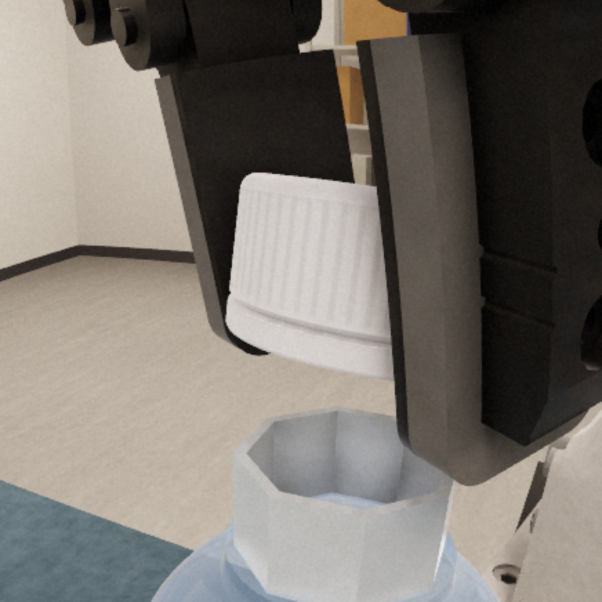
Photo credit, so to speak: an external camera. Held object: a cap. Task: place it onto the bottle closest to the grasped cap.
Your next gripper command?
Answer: Tilt the cap's top 4.9 degrees left and 5.3 degrees to the near side, pivoting on its bottom. Move the cap 1.5 mm left and 1.8 mm to the near side. Then slide it straight on.
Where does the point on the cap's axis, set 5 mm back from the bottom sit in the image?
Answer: (377, 296)
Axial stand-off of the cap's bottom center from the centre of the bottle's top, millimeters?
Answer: 13.8 mm
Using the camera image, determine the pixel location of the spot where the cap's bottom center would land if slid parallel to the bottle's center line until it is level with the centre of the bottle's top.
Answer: (362, 447)
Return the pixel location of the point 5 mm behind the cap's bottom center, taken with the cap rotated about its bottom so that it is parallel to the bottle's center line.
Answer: (374, 296)
